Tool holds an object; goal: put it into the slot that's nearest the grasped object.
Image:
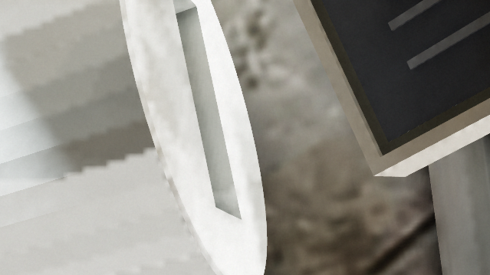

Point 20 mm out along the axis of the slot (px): (315,64)
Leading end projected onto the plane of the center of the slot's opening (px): (210,112)

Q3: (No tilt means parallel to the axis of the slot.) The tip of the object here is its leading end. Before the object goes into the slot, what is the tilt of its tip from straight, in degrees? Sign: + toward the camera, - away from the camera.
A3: -14°

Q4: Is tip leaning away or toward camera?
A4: away
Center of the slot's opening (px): (205,99)

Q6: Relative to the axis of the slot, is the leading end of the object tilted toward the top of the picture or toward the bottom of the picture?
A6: Down
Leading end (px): (341,71)

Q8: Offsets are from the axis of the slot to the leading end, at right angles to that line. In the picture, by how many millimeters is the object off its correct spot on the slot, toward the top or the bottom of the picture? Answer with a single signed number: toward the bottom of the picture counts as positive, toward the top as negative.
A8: +2.5 mm
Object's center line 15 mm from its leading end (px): (421,21)
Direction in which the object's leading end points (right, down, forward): [-0.70, 0.39, 0.60]

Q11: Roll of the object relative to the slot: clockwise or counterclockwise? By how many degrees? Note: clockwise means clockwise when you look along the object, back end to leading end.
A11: 3° counterclockwise

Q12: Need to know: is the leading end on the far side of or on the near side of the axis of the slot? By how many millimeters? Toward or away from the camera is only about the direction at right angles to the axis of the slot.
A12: 0.5 mm to the far side

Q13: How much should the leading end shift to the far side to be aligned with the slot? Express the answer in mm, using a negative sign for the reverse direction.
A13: -0.5
